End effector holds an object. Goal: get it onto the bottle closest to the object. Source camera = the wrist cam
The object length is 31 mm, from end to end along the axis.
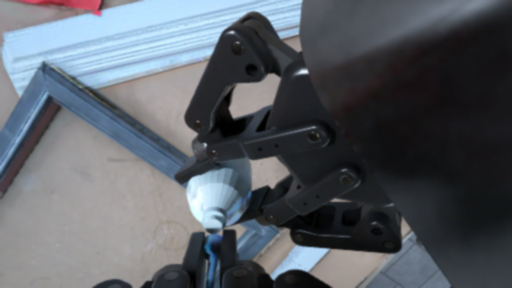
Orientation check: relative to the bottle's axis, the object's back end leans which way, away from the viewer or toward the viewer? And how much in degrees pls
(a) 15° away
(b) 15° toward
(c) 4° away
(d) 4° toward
d
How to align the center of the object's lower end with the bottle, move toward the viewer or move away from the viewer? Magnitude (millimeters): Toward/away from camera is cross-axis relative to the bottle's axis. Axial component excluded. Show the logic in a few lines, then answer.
Leading end at (214, 245), bottle at (213, 226)
Gap along the axis ≈ 2.8 mm
Pushed straight on, it lands at (214, 241)
Its miss has a component of 14.8 px away from the viewer
Scale that way ≈ 1.65 px/mm
Offset = 14.8 / 1.65 = 9.0 mm
Answer: 9.0 mm toward
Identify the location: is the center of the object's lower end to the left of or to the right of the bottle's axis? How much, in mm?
1.6 mm right
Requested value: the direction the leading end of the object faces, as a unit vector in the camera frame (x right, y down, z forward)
[-0.05, -0.27, 0.96]
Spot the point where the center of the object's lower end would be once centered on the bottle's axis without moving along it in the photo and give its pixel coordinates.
(212, 229)
